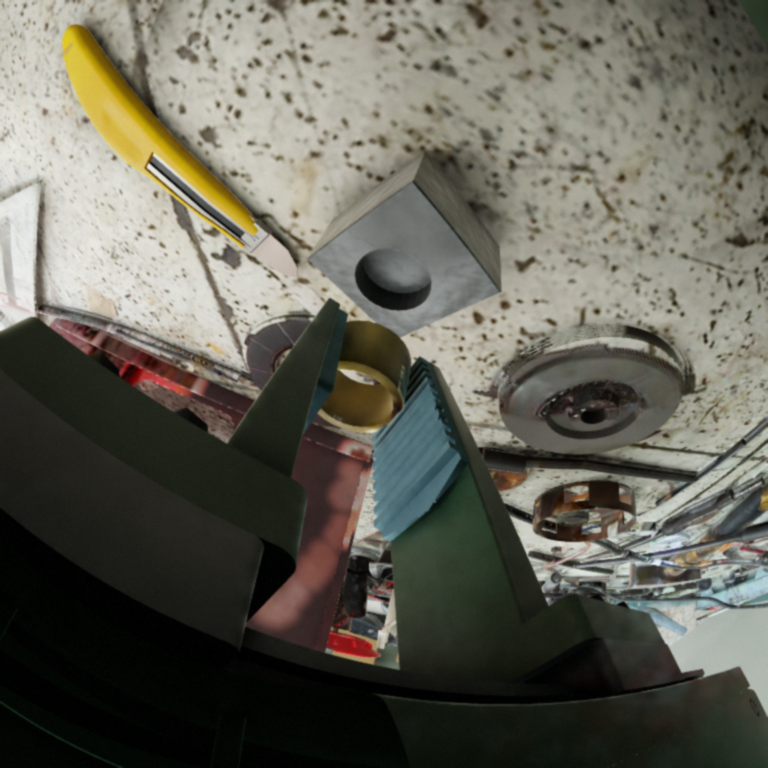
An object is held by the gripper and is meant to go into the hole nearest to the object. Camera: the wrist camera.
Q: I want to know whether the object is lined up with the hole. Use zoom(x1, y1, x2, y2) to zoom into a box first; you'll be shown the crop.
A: zoom(210, 190, 450, 430)
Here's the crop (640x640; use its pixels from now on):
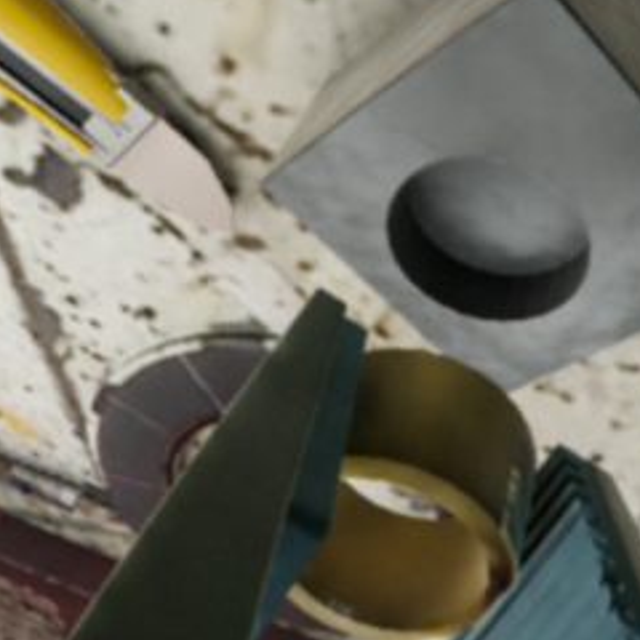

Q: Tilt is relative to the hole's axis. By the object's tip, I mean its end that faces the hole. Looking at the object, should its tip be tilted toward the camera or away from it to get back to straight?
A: toward

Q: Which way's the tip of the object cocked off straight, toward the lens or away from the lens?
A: Away
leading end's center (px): [417, 448]
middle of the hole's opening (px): [487, 242]
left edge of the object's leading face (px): [301, 412]
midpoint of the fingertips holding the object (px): [406, 477]
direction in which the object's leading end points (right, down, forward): [0.17, -0.68, 0.71]
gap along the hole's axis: 36.6 mm
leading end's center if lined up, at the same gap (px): [422, 447]
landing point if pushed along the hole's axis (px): [482, 243]
